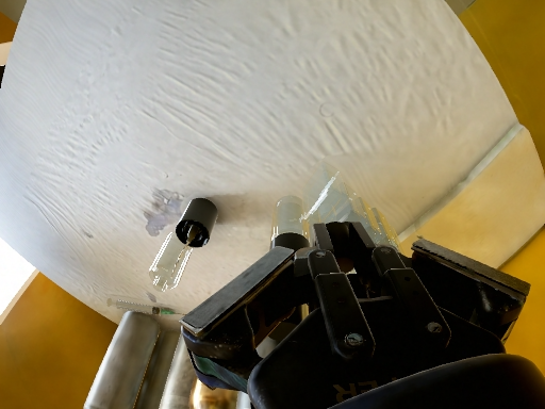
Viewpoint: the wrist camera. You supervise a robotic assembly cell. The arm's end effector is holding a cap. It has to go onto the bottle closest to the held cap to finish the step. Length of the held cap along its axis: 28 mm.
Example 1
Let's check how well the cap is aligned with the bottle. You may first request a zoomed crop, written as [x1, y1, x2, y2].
[270, 170, 380, 280]
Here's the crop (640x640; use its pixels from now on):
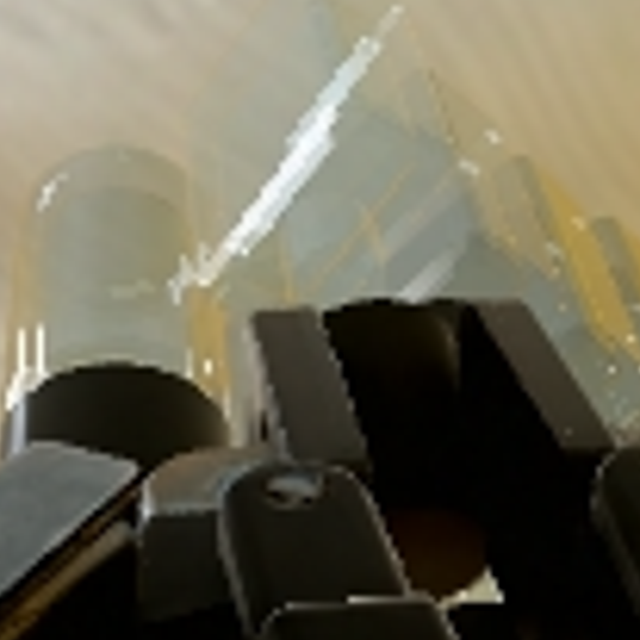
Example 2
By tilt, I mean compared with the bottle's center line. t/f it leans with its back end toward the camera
false
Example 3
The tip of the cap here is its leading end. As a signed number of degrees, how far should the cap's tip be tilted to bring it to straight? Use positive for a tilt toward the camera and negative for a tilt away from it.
-12°
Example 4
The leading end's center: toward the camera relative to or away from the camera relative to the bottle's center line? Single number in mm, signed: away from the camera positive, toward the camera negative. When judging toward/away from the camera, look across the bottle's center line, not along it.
-3.7
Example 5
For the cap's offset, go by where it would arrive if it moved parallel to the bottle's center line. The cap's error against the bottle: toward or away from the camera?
Toward
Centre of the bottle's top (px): (337, 285)
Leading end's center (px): (369, 358)
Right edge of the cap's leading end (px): (454, 341)
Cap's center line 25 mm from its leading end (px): (400, 544)
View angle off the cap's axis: 50°
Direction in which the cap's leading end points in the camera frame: [0.01, -0.68, 0.73]
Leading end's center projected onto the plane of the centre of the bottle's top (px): (347, 257)
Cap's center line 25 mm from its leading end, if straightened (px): (399, 510)
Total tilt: 12°
